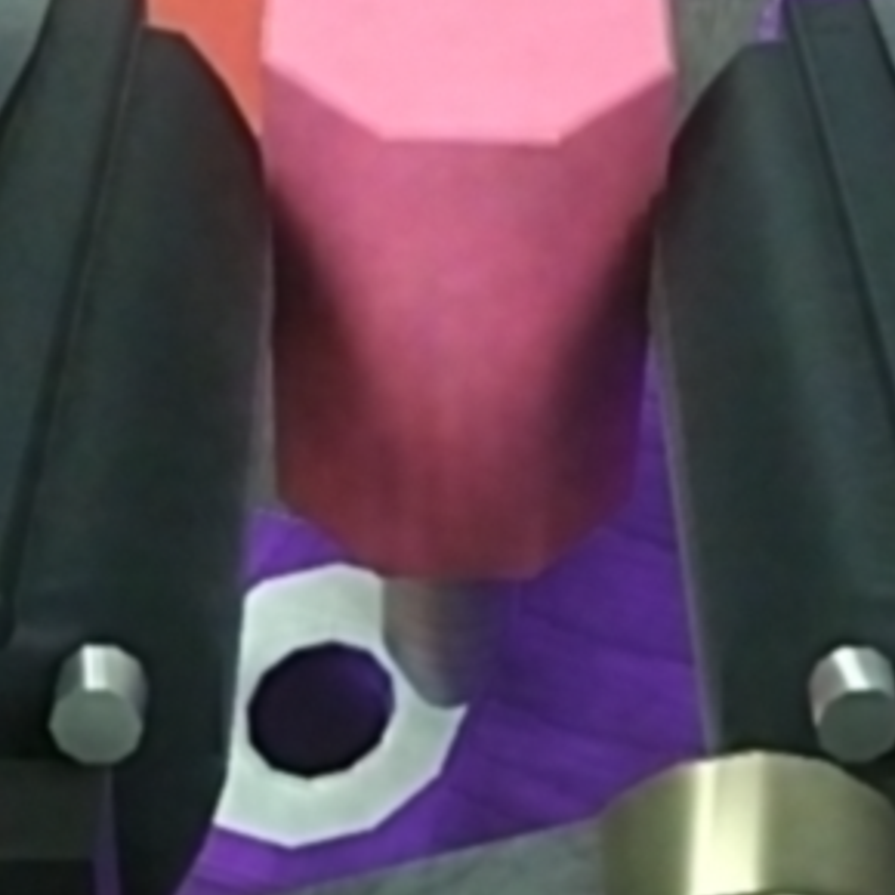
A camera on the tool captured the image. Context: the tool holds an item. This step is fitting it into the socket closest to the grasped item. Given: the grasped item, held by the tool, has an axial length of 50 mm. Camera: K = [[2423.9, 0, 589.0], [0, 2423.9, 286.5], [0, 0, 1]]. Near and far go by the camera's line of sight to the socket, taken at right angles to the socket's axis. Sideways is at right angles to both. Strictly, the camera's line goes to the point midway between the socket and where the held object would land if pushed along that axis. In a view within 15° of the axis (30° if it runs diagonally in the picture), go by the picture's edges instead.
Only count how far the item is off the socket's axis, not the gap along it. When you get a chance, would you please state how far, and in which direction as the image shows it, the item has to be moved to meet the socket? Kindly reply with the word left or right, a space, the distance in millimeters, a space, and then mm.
left 8 mm

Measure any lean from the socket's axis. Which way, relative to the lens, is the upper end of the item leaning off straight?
Away from the lens

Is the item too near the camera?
Yes

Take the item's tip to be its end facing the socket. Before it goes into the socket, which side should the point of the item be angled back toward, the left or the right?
It should be angled back toward the right.

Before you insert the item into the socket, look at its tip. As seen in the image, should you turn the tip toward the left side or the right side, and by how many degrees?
The right side, 16 degrees

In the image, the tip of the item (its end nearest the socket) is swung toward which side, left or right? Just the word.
left
